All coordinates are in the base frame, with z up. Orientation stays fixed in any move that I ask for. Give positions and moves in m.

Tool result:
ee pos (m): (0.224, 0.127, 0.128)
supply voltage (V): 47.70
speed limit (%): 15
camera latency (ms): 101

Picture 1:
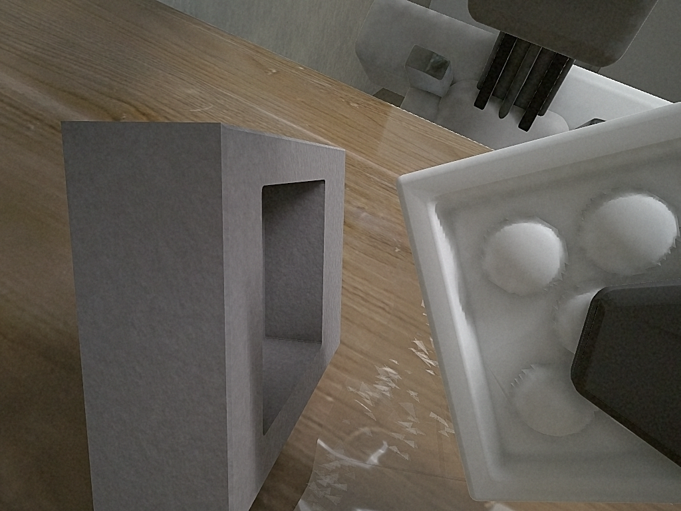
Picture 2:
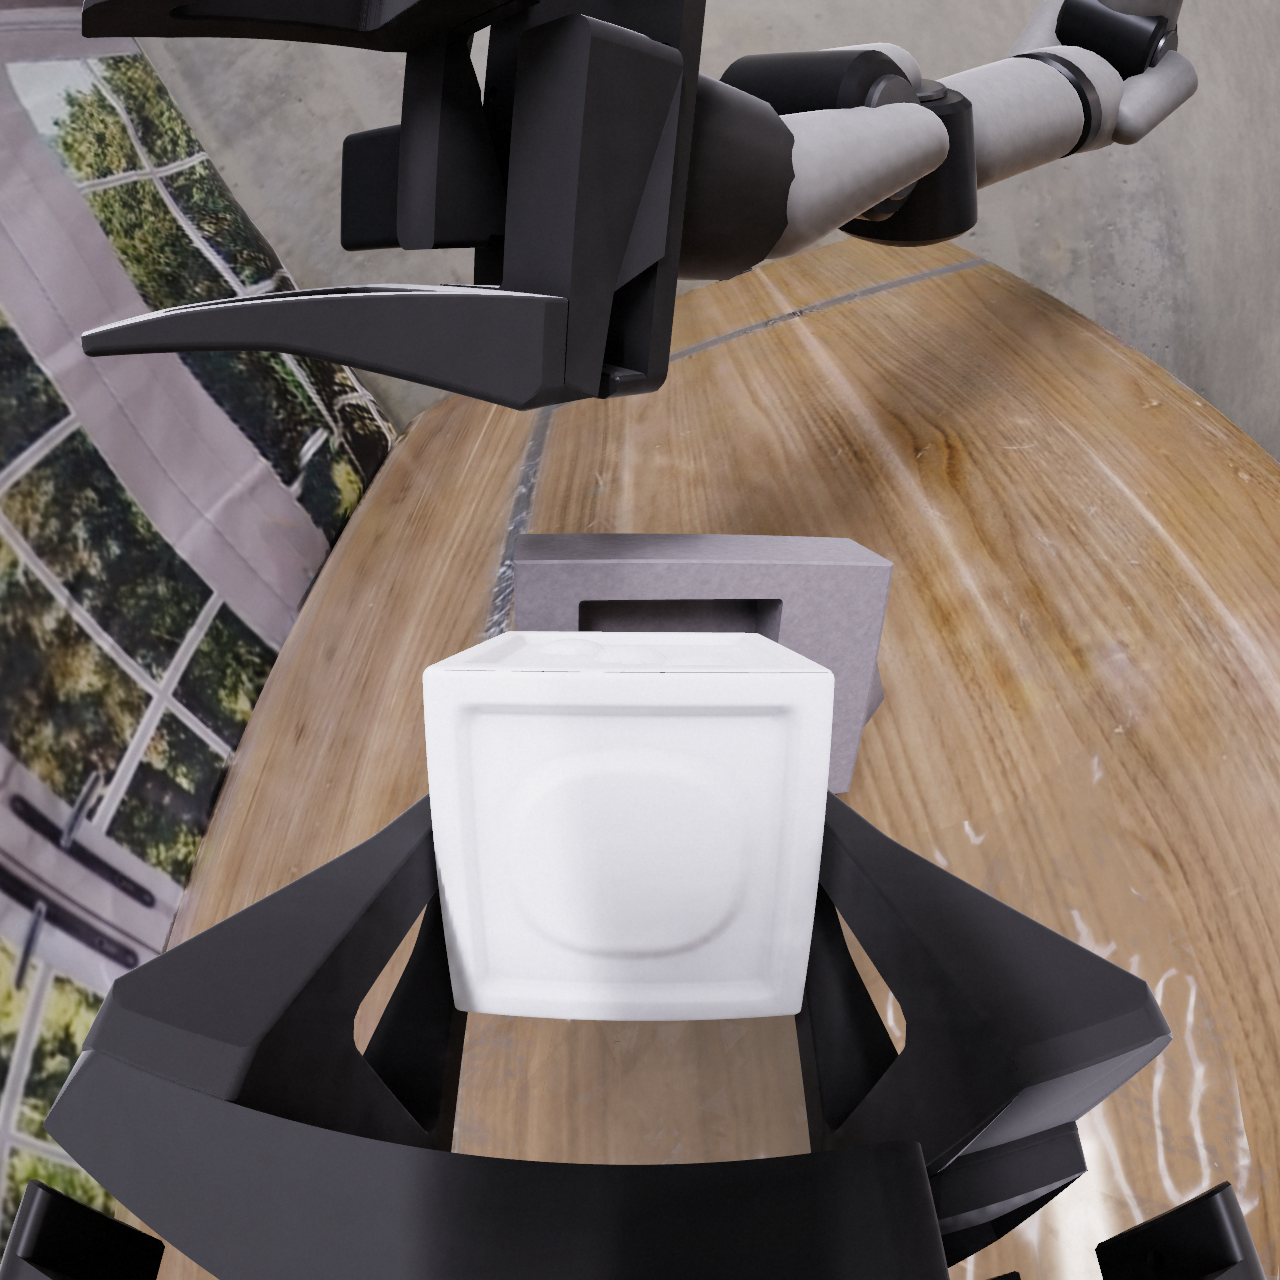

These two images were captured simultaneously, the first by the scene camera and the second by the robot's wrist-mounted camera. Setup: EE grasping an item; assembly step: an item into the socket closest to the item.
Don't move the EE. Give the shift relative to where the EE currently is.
(0.000, 0.000, 0.000)
